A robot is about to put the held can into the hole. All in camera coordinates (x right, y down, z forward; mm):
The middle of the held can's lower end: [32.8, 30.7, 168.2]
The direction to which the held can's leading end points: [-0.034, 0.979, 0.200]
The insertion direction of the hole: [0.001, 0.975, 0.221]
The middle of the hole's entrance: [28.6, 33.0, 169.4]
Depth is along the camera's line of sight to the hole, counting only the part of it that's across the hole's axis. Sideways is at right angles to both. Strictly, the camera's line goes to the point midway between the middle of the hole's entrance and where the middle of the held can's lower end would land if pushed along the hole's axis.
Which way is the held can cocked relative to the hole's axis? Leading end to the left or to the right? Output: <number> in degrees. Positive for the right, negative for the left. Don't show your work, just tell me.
-2
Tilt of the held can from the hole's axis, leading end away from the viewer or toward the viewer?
Toward
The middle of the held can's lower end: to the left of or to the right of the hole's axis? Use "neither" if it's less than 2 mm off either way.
Right
